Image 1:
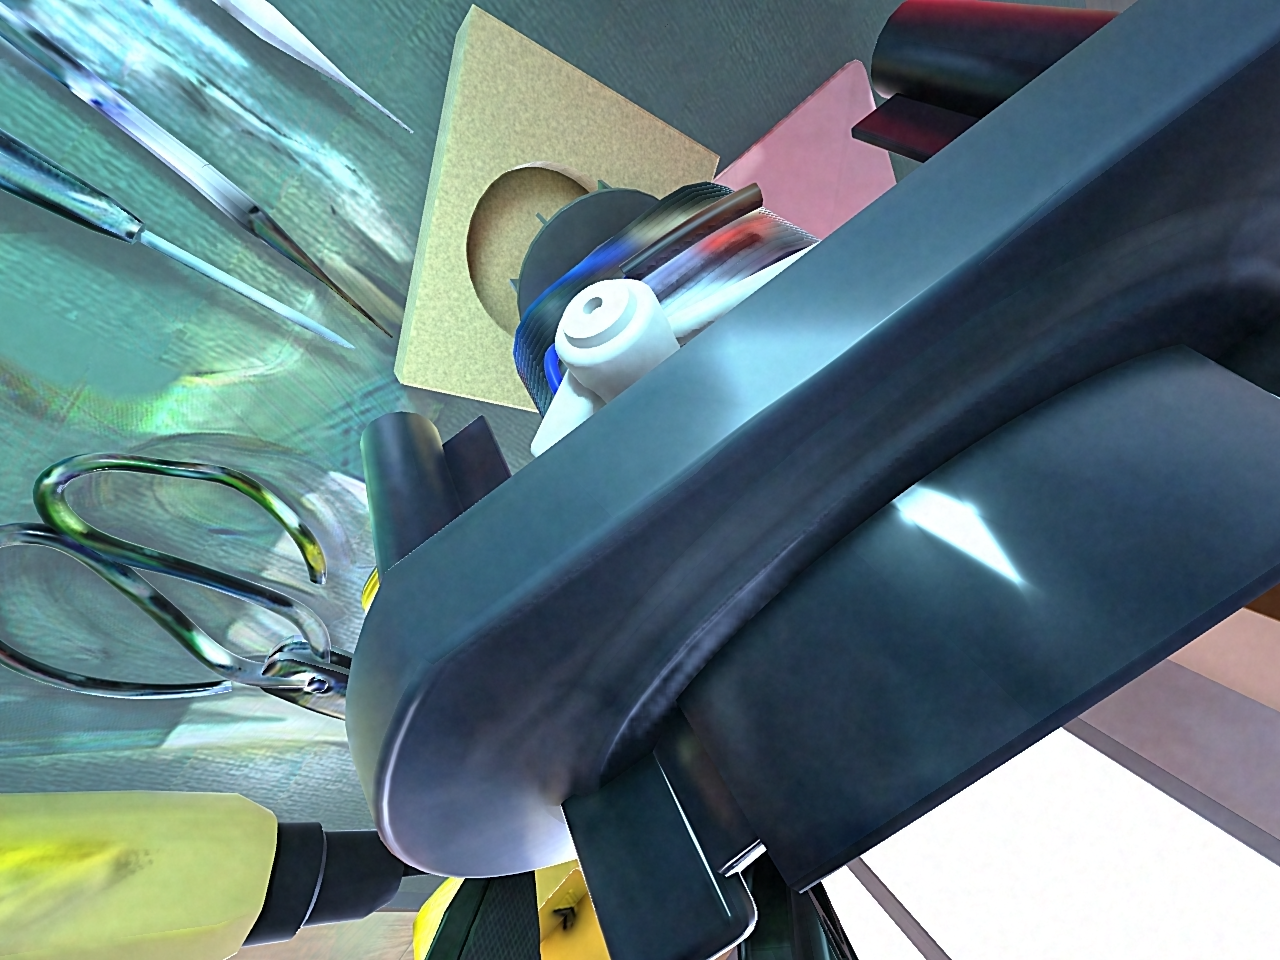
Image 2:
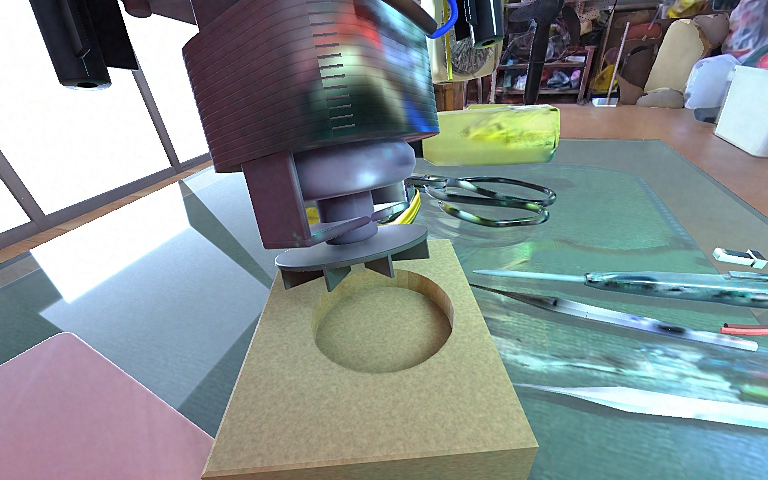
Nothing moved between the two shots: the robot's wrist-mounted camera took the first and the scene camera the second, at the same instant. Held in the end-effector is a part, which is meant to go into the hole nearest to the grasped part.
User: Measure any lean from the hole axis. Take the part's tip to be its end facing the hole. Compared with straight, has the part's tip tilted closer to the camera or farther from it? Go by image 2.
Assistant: Closer to the camera.

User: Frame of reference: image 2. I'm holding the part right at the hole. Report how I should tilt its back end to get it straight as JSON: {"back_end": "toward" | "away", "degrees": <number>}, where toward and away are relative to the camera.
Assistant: {"back_end": "toward", "degrees": 21}

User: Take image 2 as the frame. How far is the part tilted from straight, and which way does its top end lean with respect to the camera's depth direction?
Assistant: 21 degrees, top end away from the camera

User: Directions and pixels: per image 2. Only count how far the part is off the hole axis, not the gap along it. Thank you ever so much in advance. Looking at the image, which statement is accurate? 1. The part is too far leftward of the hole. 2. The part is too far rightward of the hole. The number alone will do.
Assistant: 1

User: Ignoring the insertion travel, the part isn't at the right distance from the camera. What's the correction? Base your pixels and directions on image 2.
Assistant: Bring it closer to the camera.

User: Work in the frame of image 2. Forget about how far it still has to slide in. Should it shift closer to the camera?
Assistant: Yes

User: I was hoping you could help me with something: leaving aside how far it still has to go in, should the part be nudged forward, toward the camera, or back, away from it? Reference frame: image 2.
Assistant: forward

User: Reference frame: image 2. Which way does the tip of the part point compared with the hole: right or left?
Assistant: Right
